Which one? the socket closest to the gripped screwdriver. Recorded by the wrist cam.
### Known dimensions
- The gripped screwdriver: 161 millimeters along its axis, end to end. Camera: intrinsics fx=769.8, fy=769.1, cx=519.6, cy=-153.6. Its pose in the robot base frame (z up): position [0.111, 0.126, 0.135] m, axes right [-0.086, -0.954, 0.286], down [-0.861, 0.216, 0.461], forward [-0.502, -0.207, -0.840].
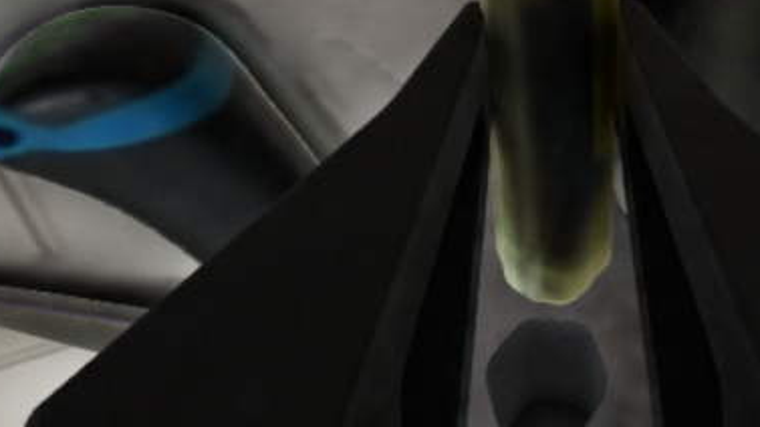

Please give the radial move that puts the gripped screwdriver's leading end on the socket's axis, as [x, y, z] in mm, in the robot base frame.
[0.1, 2.6, 0.8]
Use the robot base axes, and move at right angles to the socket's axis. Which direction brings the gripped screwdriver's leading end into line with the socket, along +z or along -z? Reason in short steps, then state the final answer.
Move right ≈ -2.3 mm, along [-0.04, -0.96, 0.27]
Move to the far side ≈ -1.5 mm, along [-0.01, -0.27, -0.96]
z: -2.3 × 0.27 + -1.5 × -0.96 = 0.8 mm
Answer: +z
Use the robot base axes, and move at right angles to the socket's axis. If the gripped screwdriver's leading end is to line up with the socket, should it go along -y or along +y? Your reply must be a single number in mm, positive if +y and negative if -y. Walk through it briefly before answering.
Move right ≈ -2.3 mm, along [-0.04, -0.96, 0.27]
Move to the far side ≈ -1.5 mm, along [-0.01, -0.27, -0.96]
y: -2.3 × -0.96 + -1.5 × -0.27 = 2.6 mm
Answer: +2.6
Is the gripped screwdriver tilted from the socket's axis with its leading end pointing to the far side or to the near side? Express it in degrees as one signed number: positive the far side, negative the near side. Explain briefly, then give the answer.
Leading end at (554, 271)
50 mm back along its center line: (548, 44)
If it were straight, that would be at (546, 63)
The difference has a component of 19.0 px to the far side
At about 5.0 px/mm, that's 19.0 / 5.0 = 3.8 mm
Its back end leans asin(3.8 / 50) = 4° that way, so its leading end points to the near side
Answer: -4
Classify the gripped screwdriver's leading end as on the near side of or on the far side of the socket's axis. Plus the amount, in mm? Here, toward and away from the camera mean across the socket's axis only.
Far side, 1.5 mm
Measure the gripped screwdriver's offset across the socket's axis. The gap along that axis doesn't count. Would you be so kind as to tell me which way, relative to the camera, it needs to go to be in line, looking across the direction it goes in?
Toward the camera
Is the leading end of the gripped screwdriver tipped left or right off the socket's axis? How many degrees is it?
Left, 1°
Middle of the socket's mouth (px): (546, 376)
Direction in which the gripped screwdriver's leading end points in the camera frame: [0.04, 0.90, 0.43]
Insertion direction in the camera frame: [0.04, 0.87, 0.49]
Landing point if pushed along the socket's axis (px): (557, 367)
